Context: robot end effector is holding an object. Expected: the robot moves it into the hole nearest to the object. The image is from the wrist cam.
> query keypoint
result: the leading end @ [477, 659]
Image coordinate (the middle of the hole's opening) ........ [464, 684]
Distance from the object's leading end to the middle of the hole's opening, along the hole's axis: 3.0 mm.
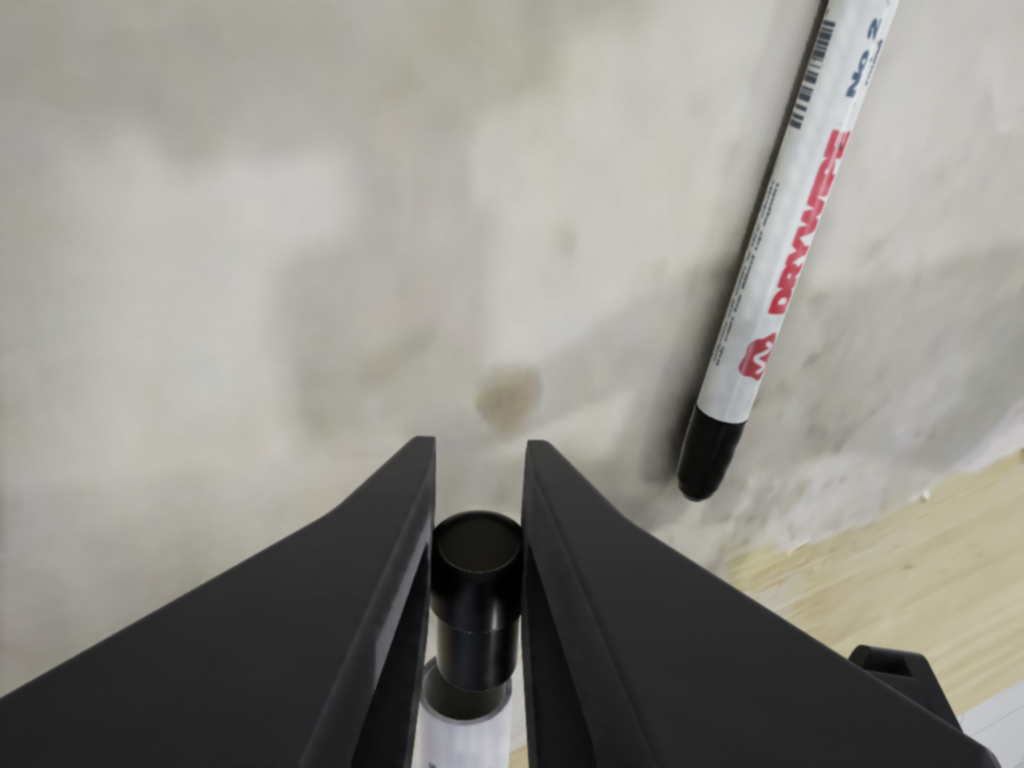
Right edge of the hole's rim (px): [506, 684]
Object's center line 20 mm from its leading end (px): [478, 563]
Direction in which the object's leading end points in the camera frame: [-0.03, 0.82, 0.57]
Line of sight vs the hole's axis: 39°
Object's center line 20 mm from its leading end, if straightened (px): [479, 557]
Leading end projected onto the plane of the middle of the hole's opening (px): [476, 673]
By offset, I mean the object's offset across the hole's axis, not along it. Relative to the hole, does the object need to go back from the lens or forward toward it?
Forward toward the lens, 2 mm.
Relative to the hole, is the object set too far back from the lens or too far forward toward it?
Too far back from the lens, 2 mm.
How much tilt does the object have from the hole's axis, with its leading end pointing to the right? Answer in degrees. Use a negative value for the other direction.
0
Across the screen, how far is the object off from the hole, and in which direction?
2 mm to the right
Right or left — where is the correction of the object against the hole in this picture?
Left
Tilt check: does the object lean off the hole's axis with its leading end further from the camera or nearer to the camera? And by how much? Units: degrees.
Further, 3°
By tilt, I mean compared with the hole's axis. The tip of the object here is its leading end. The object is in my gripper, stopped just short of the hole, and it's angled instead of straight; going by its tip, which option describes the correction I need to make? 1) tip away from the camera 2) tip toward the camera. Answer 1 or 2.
2
